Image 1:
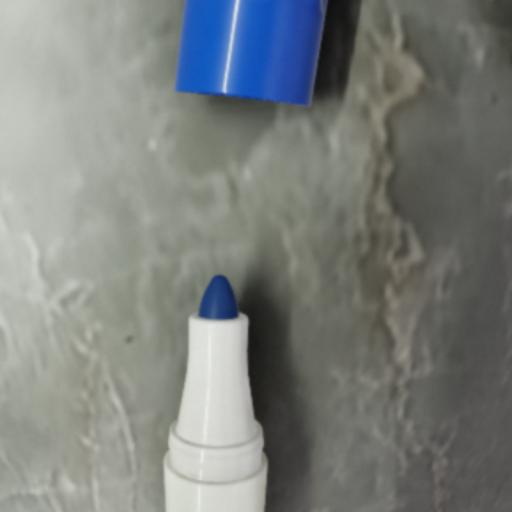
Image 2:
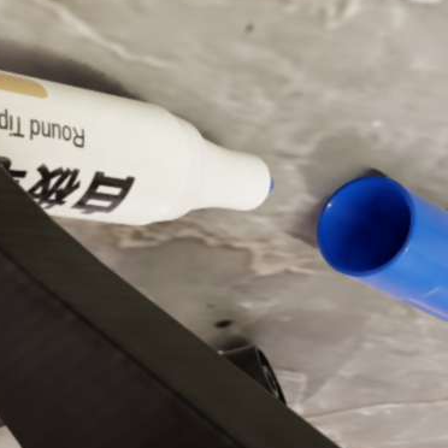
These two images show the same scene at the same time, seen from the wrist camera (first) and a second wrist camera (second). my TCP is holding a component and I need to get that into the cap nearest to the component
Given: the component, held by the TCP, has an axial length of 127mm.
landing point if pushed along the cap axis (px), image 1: (241, 97)
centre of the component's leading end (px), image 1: (219, 274)
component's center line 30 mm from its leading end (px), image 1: (215, 498)
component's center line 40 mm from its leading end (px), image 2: (32, 145)

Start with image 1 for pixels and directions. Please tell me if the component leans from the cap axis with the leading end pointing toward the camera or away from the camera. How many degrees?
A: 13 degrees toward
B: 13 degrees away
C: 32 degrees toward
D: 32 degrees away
B

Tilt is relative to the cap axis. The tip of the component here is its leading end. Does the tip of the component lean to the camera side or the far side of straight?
It leans to the far side, by 13°.
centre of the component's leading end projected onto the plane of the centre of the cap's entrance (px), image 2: (370, 237)

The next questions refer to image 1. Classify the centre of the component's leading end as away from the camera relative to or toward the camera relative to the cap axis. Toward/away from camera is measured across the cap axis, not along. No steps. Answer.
toward
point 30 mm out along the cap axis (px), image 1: (213, 340)
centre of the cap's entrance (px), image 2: (363, 225)
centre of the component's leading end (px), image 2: (271, 186)
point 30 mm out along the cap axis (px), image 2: (213, 147)
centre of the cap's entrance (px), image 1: (242, 97)

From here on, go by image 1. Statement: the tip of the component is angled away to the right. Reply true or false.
false

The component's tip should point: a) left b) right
b

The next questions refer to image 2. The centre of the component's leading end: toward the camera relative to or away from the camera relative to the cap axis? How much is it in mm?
toward, 1.8 mm

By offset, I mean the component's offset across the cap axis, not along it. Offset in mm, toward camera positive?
1.8 mm

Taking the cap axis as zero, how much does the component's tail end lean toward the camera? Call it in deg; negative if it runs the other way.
8

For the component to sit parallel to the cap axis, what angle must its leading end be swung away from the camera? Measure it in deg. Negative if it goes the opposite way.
-8
